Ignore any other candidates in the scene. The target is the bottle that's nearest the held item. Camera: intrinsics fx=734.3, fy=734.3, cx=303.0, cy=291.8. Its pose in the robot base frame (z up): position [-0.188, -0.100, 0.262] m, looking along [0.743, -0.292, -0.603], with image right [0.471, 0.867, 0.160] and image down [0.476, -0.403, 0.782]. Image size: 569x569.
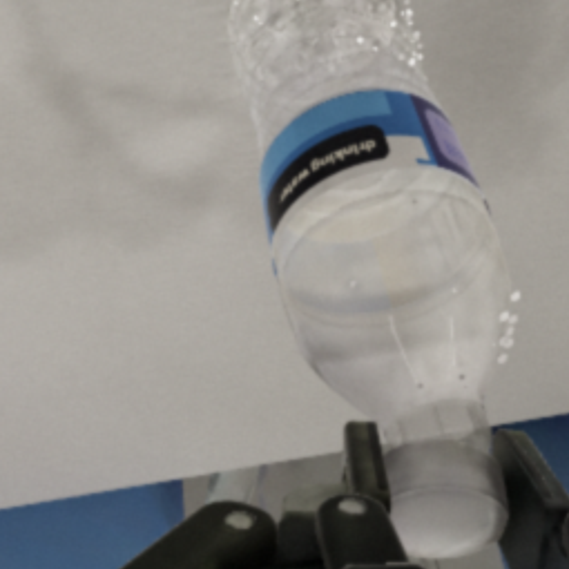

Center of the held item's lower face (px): (433, 476)
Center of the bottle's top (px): (445, 459)
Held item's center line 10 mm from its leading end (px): (438, 517)
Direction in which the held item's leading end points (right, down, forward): [0.04, -0.68, 0.73]
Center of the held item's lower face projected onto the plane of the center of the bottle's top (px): (427, 455)
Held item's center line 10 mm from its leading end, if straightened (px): (446, 520)
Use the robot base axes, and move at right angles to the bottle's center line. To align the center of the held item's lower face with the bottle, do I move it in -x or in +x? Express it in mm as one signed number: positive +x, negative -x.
5.8
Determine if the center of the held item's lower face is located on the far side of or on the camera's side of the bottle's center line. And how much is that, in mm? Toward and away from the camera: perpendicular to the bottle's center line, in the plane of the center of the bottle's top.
5.1 mm to the camera's side
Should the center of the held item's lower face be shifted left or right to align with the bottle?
Right
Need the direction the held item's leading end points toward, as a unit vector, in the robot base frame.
[0.24, 0.09, -0.97]
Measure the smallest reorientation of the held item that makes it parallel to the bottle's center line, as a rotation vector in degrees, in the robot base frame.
[-5, 14, 0]
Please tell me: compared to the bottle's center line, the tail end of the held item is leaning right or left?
Left
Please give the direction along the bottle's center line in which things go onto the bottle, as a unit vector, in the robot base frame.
[0.00, 0.00, -1.00]
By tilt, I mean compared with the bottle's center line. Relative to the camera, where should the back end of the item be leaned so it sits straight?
Away from the camera
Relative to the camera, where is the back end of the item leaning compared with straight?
Toward the camera
